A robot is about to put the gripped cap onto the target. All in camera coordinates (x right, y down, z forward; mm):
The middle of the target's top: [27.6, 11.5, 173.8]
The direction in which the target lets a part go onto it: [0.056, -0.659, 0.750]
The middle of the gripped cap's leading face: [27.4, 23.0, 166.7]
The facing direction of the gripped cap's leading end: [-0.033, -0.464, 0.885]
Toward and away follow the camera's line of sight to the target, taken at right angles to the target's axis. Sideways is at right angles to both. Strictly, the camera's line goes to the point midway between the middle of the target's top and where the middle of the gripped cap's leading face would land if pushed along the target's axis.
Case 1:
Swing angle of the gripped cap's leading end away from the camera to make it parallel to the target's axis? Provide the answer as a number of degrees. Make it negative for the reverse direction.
-13
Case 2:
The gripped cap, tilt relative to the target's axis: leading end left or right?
Left
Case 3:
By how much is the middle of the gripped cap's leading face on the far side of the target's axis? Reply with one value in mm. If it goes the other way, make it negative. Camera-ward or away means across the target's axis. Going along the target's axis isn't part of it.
4.0
